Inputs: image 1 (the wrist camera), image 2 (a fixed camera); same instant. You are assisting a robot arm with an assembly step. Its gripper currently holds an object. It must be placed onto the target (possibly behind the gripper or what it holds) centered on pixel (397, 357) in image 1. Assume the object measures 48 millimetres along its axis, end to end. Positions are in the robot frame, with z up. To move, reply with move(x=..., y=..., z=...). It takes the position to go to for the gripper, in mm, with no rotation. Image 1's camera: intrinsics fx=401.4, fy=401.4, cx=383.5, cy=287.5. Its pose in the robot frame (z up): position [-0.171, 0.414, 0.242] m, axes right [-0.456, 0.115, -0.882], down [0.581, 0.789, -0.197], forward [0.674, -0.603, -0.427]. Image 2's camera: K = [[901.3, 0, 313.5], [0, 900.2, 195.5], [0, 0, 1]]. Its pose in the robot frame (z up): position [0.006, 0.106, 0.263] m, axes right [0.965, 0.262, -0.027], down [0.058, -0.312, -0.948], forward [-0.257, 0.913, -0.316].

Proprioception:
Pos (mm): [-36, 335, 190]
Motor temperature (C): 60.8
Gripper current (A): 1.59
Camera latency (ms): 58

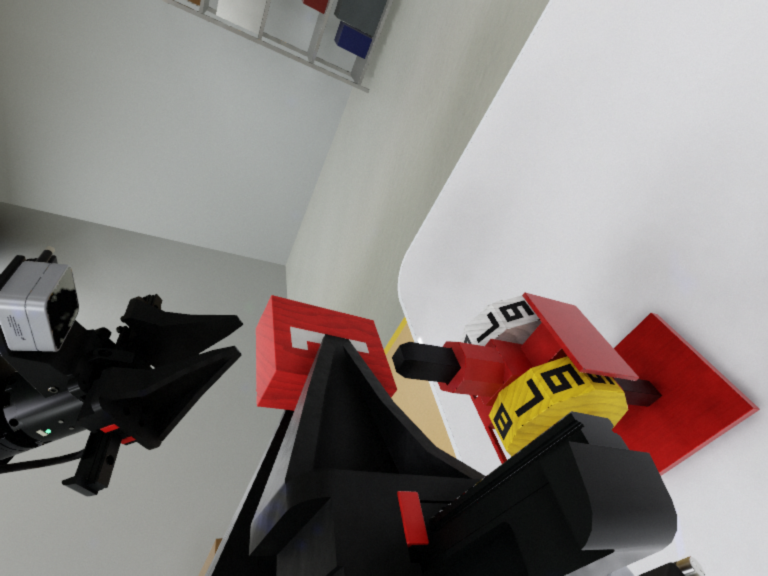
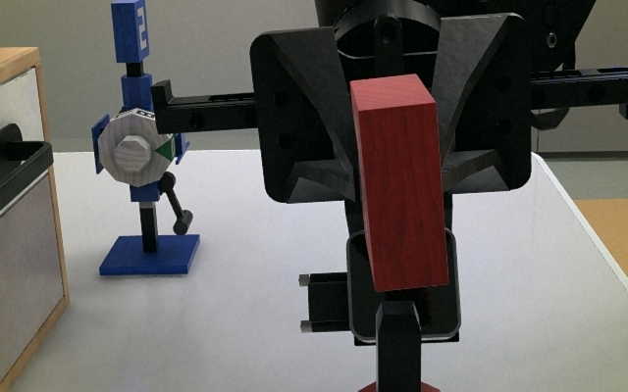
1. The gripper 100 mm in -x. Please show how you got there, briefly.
Now at [-36, 335, 190]
Move by [-100, 0, 0]
x: -36 - 100 = -136
y: 335 + 0 = 335
z: 190 + 0 = 190
=> move(x=-136, y=335, z=190)
